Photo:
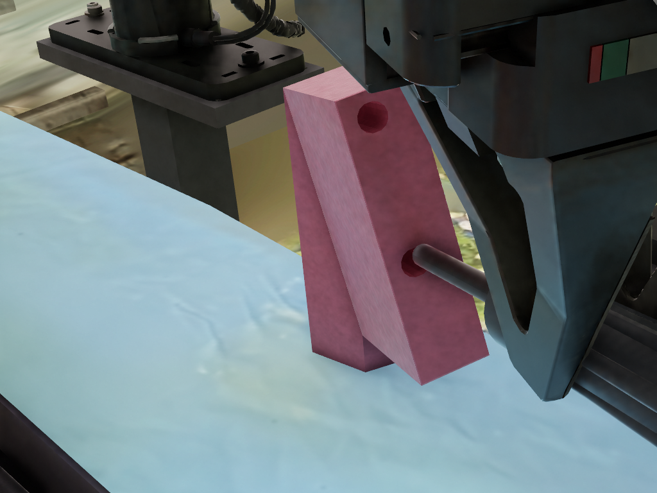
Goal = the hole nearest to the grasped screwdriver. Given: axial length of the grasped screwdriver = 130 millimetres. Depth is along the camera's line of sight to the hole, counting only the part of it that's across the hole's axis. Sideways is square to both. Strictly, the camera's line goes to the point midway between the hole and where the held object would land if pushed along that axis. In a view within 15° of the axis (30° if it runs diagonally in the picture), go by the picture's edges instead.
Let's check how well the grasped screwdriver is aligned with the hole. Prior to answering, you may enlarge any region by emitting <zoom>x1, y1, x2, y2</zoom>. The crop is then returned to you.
<zoom>380, 200, 480, 300</zoom>
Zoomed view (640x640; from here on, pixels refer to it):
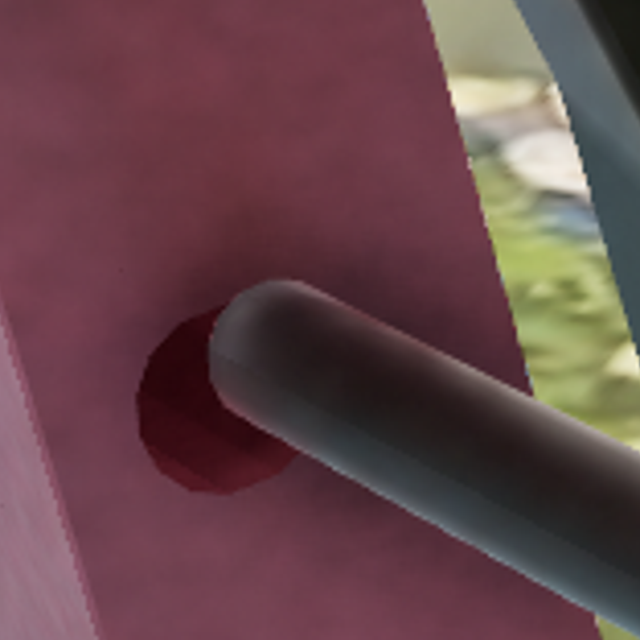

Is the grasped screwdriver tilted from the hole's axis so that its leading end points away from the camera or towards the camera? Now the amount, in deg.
Towards, 1°
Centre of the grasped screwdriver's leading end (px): [260, 343]
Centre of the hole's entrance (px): [229, 398]
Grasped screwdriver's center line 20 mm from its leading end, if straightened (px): [458, 454]
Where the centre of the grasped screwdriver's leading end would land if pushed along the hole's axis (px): [243, 333]
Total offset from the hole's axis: 0.29 cm
